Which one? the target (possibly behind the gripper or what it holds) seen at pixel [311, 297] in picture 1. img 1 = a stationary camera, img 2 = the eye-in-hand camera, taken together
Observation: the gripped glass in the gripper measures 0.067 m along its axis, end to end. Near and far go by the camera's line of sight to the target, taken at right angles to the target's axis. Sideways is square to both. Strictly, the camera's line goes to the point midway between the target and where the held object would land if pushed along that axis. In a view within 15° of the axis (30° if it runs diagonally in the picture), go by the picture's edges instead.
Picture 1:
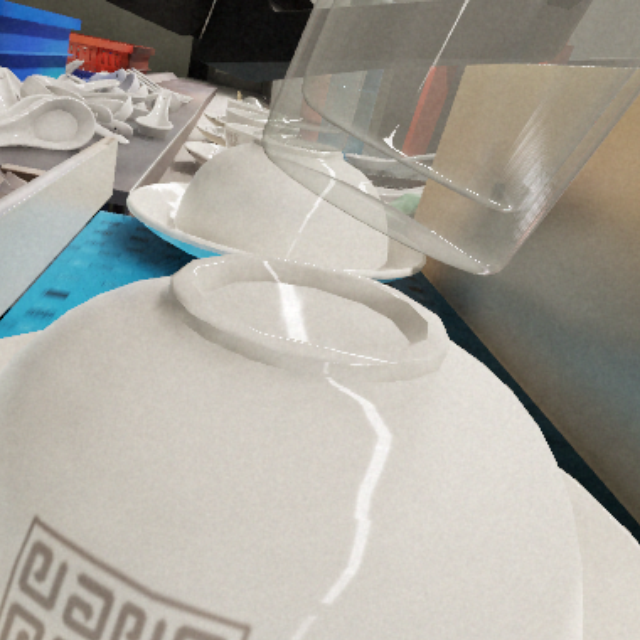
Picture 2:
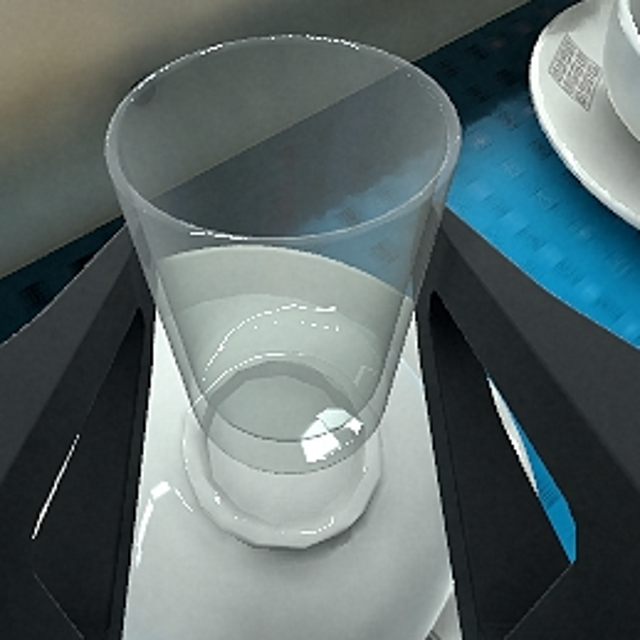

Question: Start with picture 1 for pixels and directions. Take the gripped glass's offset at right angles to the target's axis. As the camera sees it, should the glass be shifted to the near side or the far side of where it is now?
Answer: the far side
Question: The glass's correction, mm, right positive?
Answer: -6.3 mm
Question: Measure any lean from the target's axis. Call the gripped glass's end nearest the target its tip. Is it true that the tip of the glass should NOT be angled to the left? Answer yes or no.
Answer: yes
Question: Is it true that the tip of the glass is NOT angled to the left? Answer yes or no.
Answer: no
